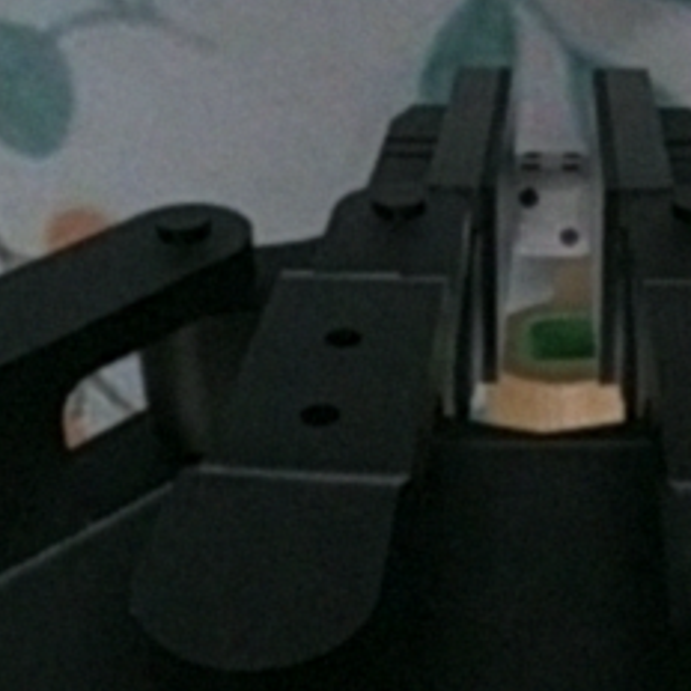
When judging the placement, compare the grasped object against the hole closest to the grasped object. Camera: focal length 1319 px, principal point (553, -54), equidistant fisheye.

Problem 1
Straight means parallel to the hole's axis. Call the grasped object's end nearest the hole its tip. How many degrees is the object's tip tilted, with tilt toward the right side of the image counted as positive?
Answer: -5°

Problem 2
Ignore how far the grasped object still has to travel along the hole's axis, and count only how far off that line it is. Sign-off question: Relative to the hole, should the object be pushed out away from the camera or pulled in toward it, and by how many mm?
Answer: Out away from the camera, 4.7 mm

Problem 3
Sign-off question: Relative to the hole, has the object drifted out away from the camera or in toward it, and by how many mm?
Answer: In toward the camera, 4.7 mm

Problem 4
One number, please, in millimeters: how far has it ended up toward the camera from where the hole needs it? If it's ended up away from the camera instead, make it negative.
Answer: +4.7 mm

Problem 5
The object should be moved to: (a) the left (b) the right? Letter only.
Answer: b

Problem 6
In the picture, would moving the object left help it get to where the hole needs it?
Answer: No

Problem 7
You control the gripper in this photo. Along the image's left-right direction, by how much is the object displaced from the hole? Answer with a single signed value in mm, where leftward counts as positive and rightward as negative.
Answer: +1.8 mm
